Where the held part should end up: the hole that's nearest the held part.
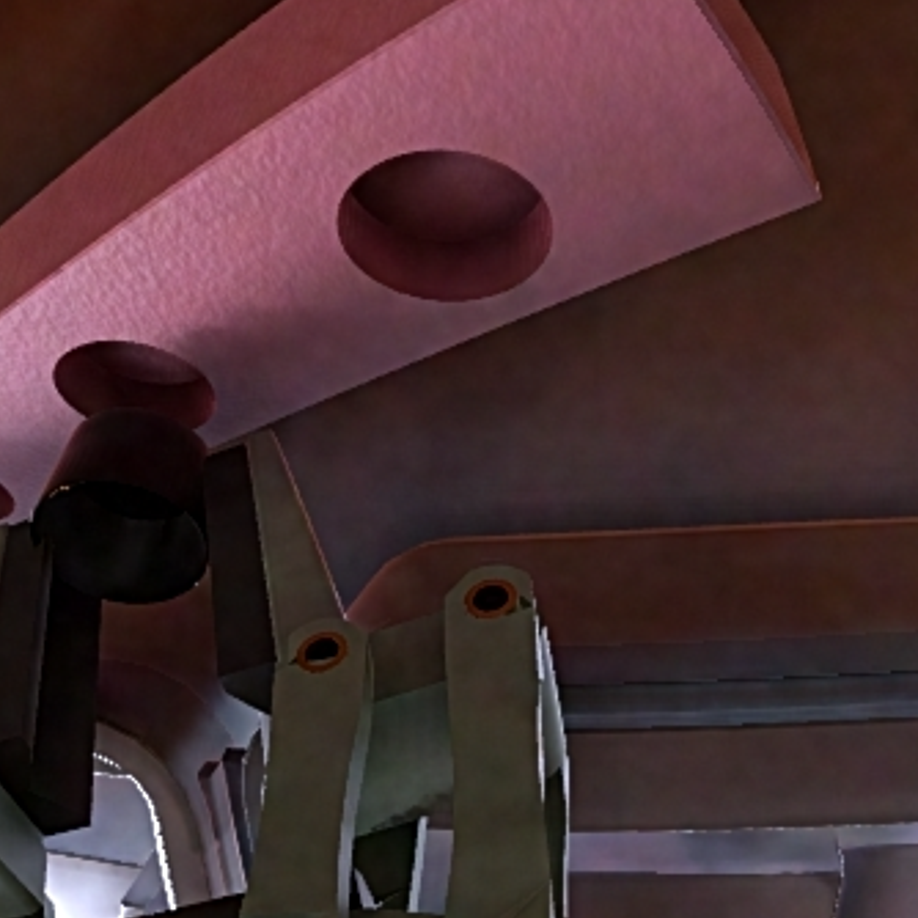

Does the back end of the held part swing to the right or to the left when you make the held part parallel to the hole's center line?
right
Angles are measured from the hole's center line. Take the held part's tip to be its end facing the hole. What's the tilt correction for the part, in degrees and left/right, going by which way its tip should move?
2° left
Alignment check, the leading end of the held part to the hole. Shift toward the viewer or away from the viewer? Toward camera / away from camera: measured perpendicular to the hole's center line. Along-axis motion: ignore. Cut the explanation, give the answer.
toward
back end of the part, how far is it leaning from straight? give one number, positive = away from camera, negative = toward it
-16°
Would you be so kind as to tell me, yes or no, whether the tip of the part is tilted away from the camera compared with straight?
Yes
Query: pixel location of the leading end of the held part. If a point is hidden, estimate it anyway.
[141, 460]
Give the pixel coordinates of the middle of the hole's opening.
[134, 391]
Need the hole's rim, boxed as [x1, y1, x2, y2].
[53, 340, 216, 436]
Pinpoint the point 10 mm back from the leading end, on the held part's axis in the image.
[130, 502]
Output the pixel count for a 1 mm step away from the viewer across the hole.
3.2
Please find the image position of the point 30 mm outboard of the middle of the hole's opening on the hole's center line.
[97, 549]
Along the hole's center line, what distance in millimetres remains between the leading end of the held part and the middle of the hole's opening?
10.8 mm
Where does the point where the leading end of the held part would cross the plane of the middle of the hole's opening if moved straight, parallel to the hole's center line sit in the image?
[153, 407]
